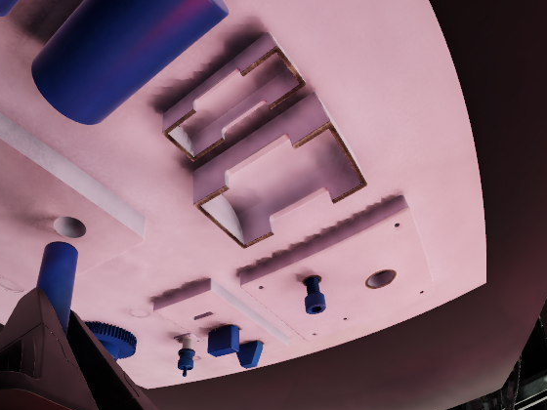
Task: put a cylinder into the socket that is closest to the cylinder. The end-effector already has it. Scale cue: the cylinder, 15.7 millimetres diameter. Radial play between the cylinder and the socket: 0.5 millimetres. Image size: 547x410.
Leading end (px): (61, 251)
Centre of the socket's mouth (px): (69, 227)
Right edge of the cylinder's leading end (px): (78, 255)
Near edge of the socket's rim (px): (72, 217)
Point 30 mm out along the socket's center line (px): (55, 277)
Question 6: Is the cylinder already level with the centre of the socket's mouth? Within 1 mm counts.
No
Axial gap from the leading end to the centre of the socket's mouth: 21.8 mm
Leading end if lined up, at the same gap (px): (59, 262)
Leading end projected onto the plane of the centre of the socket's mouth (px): (71, 215)
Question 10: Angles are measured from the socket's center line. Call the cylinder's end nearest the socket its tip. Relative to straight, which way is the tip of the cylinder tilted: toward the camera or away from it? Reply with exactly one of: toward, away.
away
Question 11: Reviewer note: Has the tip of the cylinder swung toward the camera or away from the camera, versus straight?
The tip has swung 5° away from the camera.
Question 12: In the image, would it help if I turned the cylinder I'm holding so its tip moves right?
Yes
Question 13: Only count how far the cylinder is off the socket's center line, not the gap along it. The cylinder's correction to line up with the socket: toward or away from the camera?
Away
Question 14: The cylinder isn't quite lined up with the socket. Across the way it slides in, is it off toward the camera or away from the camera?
toward
